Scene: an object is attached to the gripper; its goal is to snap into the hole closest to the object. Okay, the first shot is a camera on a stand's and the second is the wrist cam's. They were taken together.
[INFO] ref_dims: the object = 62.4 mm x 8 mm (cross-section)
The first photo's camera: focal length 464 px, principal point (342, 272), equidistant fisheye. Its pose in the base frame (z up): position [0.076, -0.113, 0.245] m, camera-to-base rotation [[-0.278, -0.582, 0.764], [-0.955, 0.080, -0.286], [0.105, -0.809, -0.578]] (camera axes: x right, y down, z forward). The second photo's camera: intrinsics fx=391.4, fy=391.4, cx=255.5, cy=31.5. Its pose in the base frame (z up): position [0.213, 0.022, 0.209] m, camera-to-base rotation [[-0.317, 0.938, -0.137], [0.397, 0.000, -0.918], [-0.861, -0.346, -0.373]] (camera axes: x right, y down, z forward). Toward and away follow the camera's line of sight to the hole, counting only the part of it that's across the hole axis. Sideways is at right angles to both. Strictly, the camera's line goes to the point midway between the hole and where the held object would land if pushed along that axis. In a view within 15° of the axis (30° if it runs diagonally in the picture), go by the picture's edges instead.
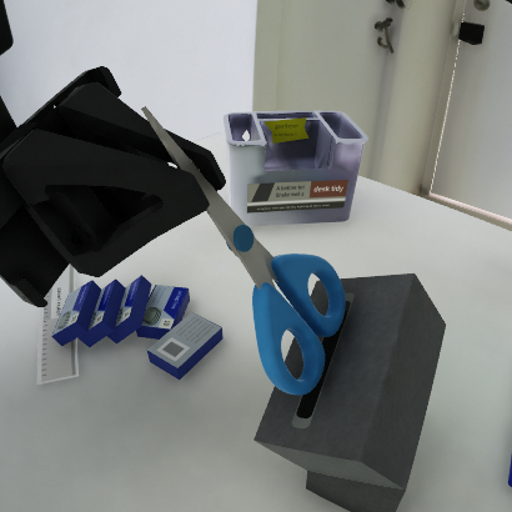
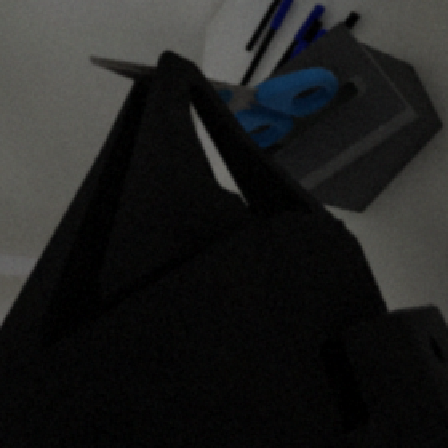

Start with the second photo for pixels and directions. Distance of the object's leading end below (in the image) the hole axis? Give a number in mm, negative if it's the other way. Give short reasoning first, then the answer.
Leading end at (300, 116), hole at (308, 119)
Gap along the axis ≈ 3.9 mm
Pushed straight in, it lands at (302, 117)
Its miss has a component of 0.8 px up in the image
Scale that way ≈ 1.85 px/mm
Offset = 0.8 / 1.85 = 0.4 mm
=> -0.4

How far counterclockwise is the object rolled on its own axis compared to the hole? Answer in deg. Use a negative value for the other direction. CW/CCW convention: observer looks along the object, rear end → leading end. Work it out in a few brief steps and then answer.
Across its leading end, its midline runs from (271, 138) to (330, 93)
Matched to the hole, that would run from (271, 138) to (330, 93)
So it's rolled about 0°
=> 0

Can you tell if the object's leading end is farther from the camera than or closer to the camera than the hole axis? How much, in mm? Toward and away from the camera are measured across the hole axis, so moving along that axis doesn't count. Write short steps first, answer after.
The second photo: leading end at (300, 116), hole at (308, 119)
The first photo: leading end at (326, 348), hole at (324, 356)
Let g be the gap along the axis, d the offset away from the second photo's camera, and s the offset downward in the second photo
s ≈ -0.5 mm
In the second photo it looks 4.6 mm out along the axis: 0.35 g + 0.94 d = 4.6
In the first photo it looks 1.7 mm out along the axis: 0.7 g - 0.19 d + 0.69 s = 1.7
Solving: g = 3.9 mm, d = 3.5 mm
=> Farther, 3.5 mm

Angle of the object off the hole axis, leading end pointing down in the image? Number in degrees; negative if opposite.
0

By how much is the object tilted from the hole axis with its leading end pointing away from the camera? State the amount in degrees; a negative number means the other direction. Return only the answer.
-5

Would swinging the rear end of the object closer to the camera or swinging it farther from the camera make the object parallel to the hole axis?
Closer

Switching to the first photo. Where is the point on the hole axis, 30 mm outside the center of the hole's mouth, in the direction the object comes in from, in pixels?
(289, 322)

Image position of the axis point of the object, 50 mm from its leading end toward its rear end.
(271, 279)

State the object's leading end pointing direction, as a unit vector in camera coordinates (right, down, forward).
[0.41, 0.65, 0.64]

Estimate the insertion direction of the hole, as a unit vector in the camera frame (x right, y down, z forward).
[0.48, 0.61, 0.64]

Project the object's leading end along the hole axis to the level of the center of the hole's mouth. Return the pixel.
(330, 352)
